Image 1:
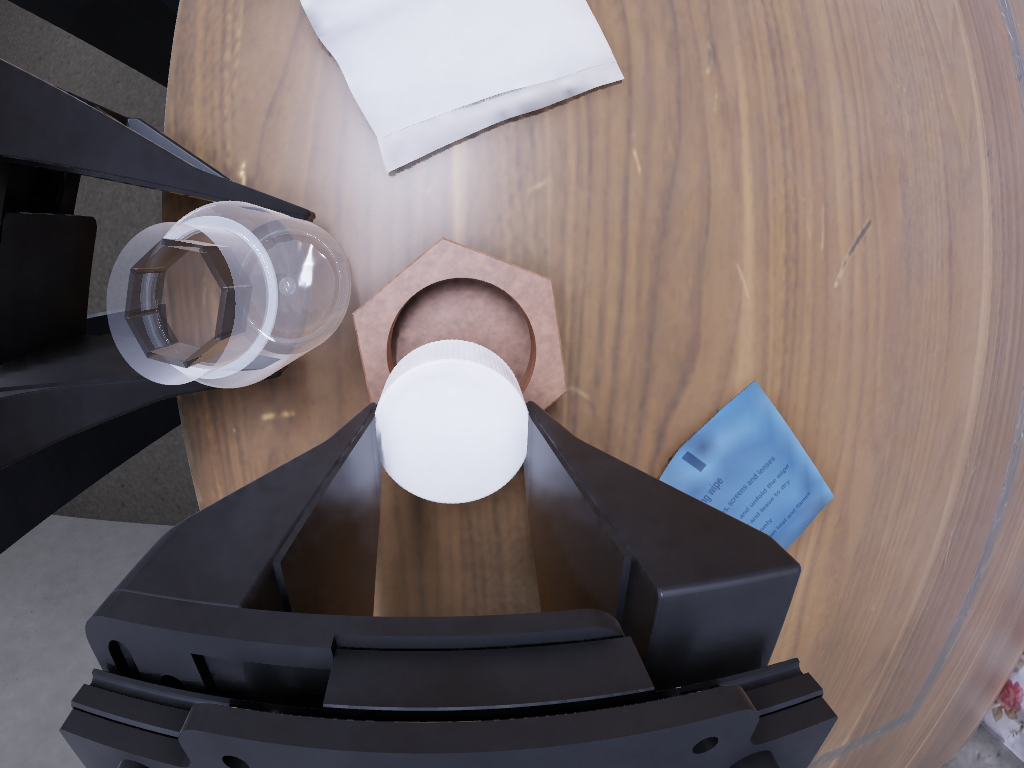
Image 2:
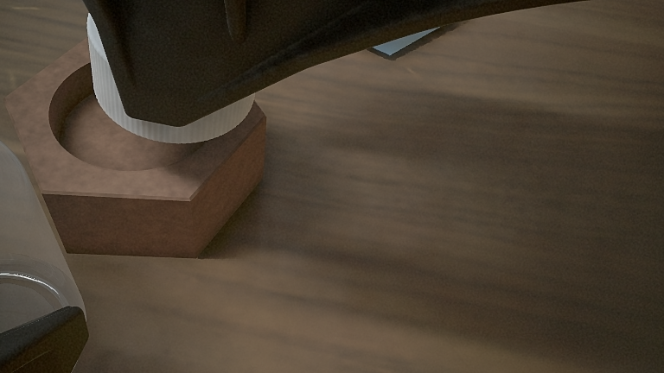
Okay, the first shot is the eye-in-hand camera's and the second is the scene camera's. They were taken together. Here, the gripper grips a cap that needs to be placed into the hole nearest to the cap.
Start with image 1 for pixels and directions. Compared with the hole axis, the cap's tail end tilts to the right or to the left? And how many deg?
0.3° left

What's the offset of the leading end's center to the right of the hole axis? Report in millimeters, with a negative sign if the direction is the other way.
-3

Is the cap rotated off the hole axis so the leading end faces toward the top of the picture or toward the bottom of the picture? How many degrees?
5.7° up

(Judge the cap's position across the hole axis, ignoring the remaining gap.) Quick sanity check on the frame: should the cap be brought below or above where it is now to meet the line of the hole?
Above

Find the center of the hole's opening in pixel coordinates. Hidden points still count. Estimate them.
(461, 353)

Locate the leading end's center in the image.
(452, 408)

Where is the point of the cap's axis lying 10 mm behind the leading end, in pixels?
(451, 423)

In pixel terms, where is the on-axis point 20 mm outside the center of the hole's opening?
(462, 367)

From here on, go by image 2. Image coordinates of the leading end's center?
(176, 83)

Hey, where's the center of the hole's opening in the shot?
(137, 106)

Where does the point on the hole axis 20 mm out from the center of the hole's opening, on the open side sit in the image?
(126, 45)

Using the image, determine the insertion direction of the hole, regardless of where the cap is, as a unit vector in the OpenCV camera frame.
[-0.13, 0.60, 0.79]

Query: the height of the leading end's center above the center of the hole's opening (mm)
14

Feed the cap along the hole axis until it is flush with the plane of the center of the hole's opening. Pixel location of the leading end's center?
(180, 123)

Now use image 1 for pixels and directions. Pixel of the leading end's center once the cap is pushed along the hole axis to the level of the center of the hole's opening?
(452, 395)
